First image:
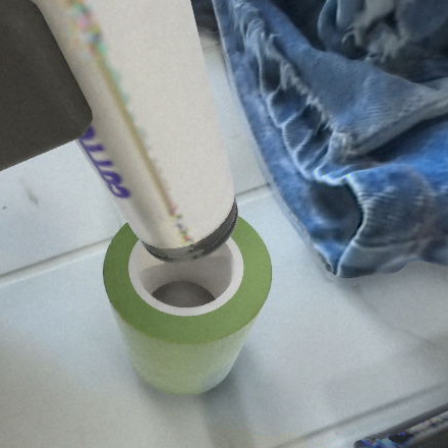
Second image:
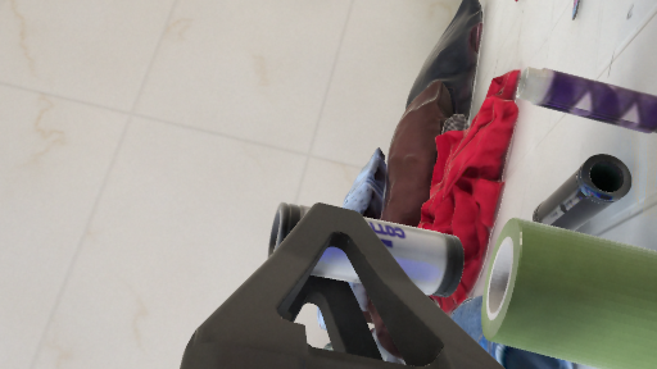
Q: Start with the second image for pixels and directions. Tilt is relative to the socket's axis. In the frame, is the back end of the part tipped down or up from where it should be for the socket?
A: down
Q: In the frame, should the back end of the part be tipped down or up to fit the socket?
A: up
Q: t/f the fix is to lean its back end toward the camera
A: false
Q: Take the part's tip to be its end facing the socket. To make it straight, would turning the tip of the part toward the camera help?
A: Yes
